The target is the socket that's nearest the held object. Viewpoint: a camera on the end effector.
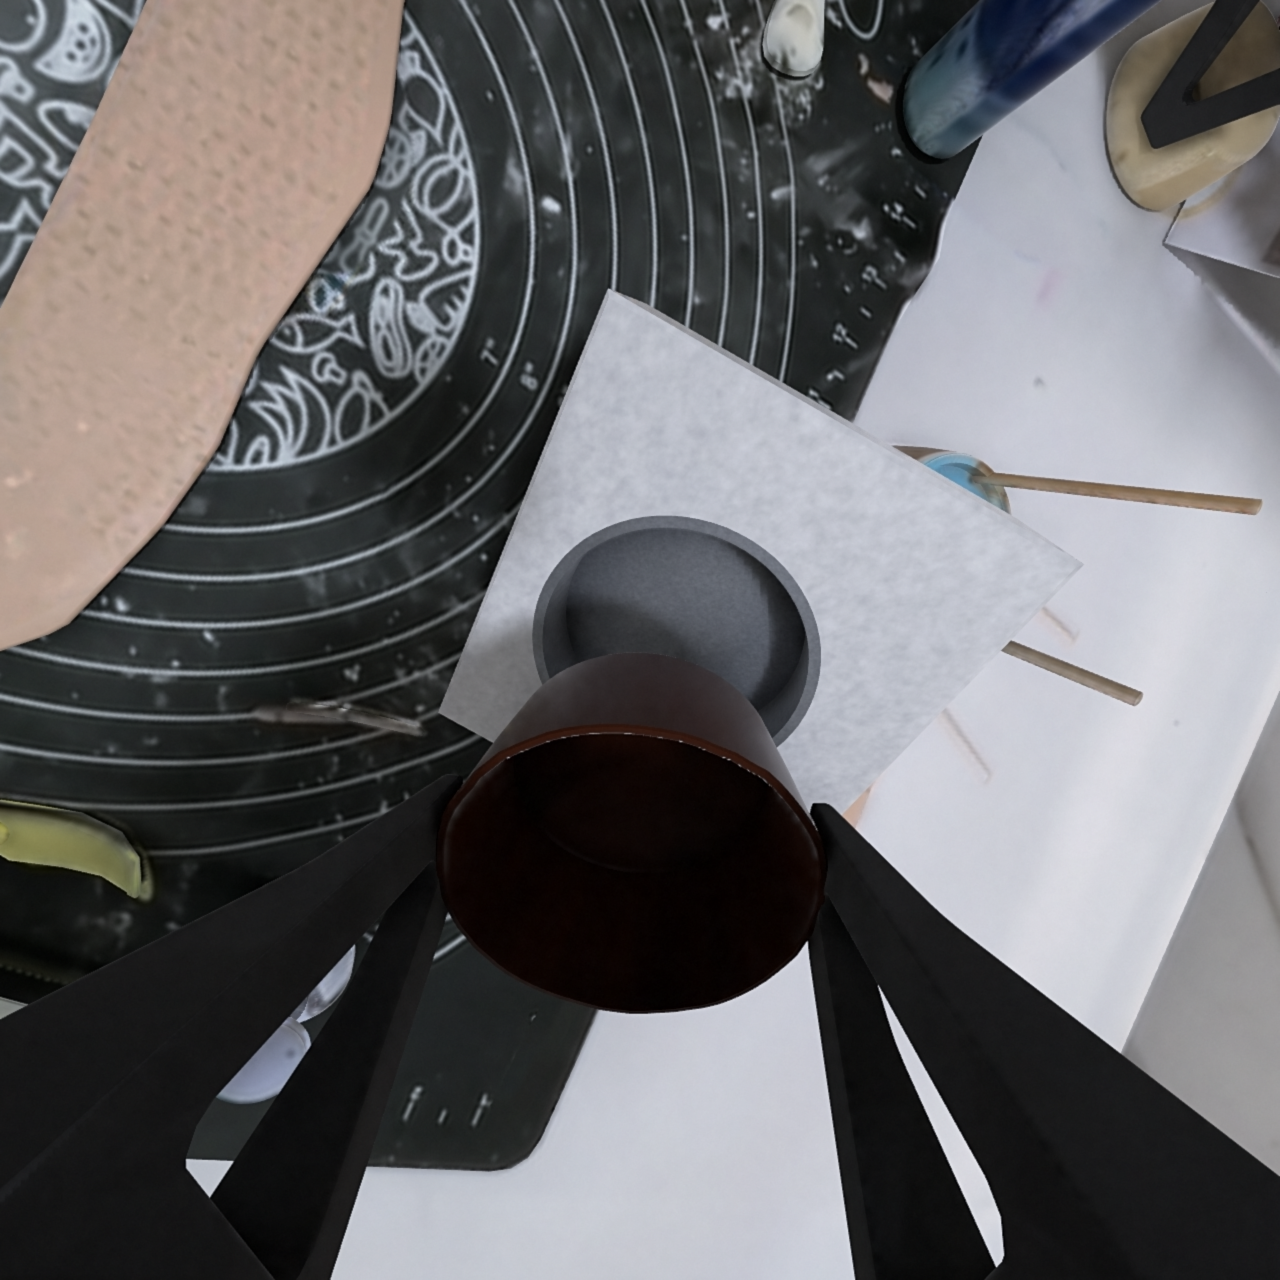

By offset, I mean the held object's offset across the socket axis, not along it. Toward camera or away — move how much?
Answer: 15.8 mm toward the camera.
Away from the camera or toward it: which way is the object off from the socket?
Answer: away
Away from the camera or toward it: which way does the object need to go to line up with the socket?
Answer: toward
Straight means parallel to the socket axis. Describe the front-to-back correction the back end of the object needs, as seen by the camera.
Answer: Leaning away from the camera
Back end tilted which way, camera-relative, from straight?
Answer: Toward the camera.
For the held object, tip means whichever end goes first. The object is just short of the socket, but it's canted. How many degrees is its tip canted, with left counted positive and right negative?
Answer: +7.8°
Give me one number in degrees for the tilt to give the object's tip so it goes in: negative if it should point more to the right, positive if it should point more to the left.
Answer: -7.8°
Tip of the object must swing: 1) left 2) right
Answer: 2
